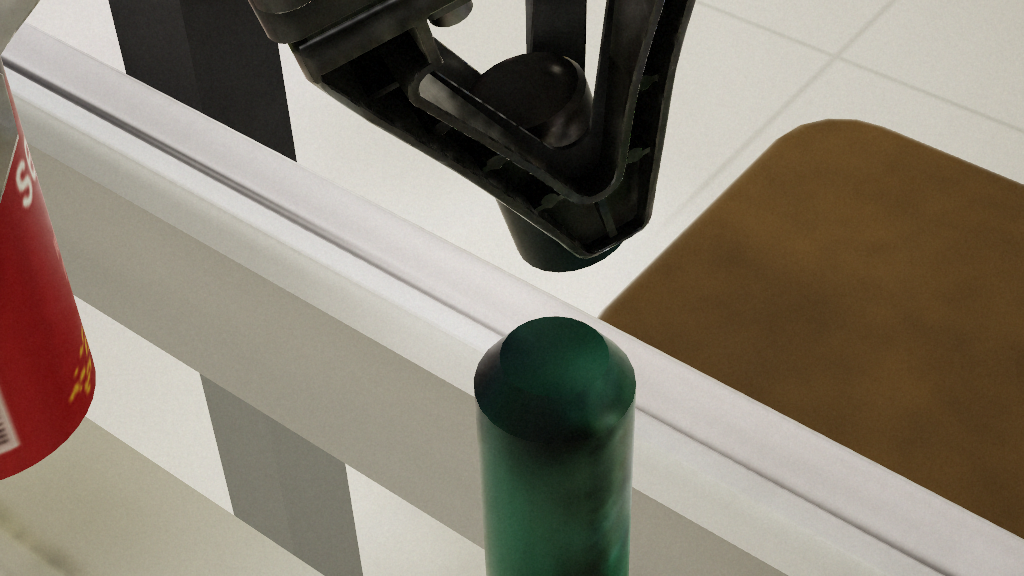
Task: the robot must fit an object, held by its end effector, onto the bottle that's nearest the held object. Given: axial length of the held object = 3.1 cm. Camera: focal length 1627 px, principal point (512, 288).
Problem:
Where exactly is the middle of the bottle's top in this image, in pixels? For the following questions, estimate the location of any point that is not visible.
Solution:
(554, 355)

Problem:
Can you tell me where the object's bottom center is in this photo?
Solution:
(573, 227)

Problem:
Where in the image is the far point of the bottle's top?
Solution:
(554, 313)

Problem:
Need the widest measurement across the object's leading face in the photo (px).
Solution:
122

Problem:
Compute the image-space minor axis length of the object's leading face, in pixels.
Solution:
82

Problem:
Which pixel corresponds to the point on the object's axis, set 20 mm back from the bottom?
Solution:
(541, 143)

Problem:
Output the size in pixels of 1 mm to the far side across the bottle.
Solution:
4.2

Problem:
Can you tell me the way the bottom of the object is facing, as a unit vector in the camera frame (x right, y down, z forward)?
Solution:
[0.29, 0.66, 0.69]

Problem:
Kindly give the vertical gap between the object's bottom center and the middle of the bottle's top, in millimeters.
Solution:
15.9

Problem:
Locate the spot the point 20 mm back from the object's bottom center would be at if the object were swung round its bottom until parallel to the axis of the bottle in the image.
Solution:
(573, 137)

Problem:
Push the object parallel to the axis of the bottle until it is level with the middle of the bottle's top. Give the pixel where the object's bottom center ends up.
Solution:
(573, 292)

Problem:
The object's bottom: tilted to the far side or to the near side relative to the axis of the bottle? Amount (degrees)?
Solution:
2 deg to the far side

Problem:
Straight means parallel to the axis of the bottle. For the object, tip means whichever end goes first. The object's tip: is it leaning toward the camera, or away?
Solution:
away

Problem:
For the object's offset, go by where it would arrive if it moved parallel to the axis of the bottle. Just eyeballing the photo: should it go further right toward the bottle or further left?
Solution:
It should go further left.

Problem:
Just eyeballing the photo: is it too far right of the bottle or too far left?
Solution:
It's too far right.

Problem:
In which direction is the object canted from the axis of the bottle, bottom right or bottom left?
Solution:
Right

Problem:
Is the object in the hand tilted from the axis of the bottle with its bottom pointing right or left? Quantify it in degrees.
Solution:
16 deg right

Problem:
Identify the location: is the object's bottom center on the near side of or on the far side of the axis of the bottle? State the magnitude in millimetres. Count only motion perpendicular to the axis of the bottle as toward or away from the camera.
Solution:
15.4 mm to the far side

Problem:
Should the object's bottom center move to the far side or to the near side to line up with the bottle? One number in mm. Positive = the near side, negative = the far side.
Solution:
15.4
